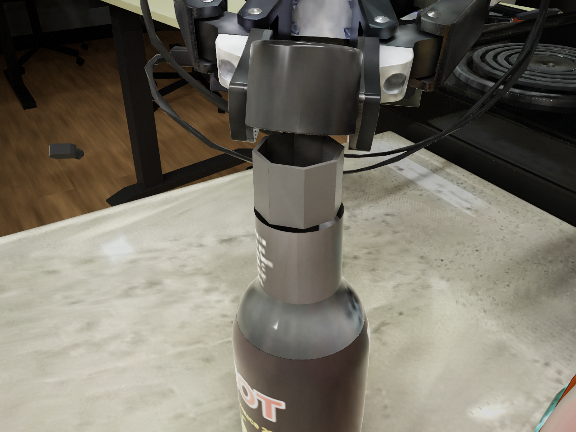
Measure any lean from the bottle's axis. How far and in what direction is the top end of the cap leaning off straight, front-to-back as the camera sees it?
18° away from the camera
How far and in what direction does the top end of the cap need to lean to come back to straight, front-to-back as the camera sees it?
18° toward the camera
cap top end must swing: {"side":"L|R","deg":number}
{"side":"L","deg":5}
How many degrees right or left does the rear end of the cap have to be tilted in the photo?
5° left.
